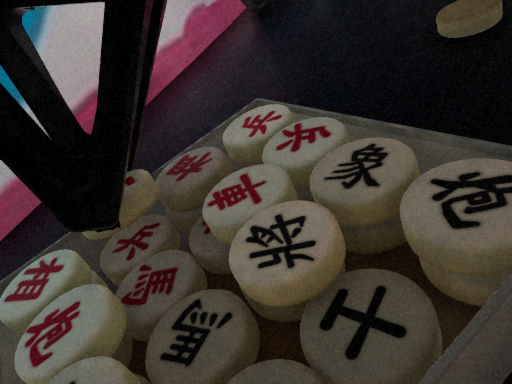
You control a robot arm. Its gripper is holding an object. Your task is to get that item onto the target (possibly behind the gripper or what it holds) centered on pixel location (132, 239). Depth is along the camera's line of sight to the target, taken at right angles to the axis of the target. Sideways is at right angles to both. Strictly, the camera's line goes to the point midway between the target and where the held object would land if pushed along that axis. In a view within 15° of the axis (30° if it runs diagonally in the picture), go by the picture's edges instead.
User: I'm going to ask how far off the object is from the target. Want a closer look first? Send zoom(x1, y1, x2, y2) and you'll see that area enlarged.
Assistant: zoom(50, 130, 230, 310)
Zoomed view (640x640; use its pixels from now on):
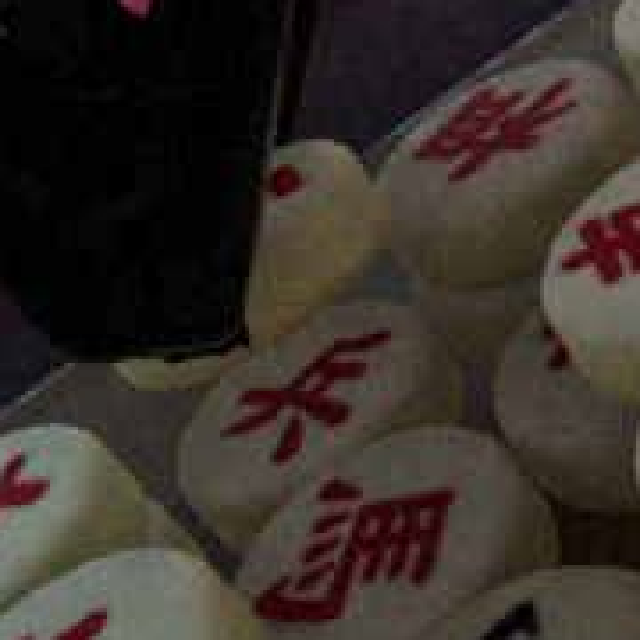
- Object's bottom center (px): (267, 299)
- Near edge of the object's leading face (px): (300, 336)
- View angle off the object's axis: 72°
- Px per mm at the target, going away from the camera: 5.2
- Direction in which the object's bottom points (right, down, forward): [0.43, 0.80, 0.41]
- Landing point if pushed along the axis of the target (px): (326, 375)

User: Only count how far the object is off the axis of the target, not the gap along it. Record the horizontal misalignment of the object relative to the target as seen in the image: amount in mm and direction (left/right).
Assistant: 3 mm right

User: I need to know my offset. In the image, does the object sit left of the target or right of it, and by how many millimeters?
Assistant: Right of it, 3 mm

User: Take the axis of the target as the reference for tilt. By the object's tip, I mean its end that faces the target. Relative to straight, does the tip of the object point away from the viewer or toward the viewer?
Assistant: toward
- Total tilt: 8°
